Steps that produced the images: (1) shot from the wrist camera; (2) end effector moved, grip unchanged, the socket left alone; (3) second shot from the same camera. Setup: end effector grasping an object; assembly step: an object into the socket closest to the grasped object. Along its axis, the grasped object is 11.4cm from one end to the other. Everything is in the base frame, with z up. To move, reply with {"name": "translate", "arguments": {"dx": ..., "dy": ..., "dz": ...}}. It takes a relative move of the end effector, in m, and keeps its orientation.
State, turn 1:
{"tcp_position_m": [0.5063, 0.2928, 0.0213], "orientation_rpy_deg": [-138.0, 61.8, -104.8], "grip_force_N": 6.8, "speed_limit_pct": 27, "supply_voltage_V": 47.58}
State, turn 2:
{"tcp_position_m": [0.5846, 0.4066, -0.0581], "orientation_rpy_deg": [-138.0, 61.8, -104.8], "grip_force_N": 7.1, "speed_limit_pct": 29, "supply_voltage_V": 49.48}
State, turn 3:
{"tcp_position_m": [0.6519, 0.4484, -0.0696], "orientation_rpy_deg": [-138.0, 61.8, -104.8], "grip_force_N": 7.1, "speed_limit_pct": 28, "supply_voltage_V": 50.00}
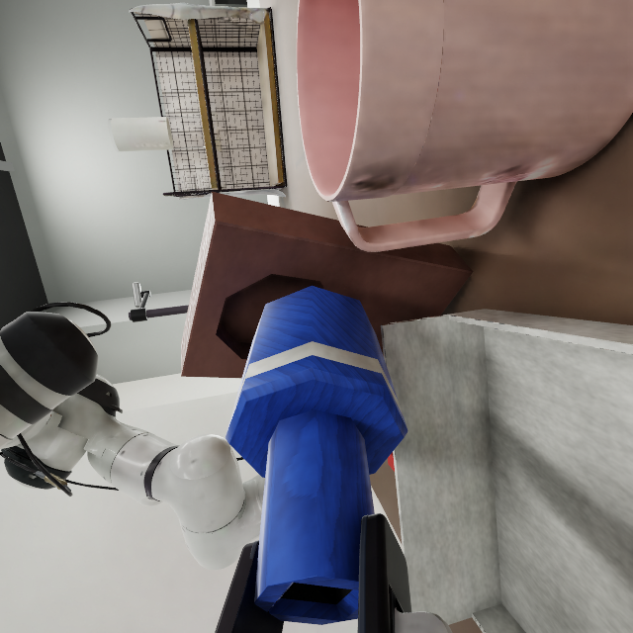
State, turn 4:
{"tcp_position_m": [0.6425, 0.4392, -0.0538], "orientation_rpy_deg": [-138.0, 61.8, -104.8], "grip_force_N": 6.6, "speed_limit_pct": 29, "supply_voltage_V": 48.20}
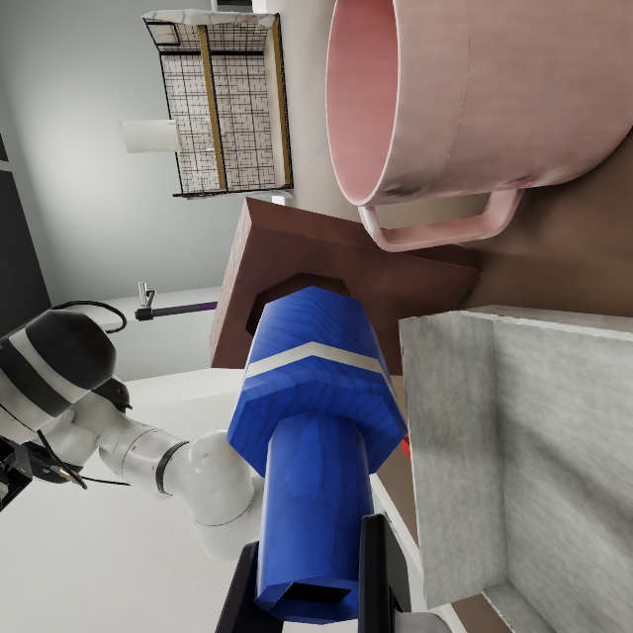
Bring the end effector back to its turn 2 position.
{"name": "translate", "arguments": {"dx": -0.0579, "dy": -0.0326, "dz": -0.0043}}
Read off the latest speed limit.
29%
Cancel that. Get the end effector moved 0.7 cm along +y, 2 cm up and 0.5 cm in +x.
{"name": "translate", "arguments": {"dx": 0.0050, "dy": 0.0070, "dz": 0.0200}}
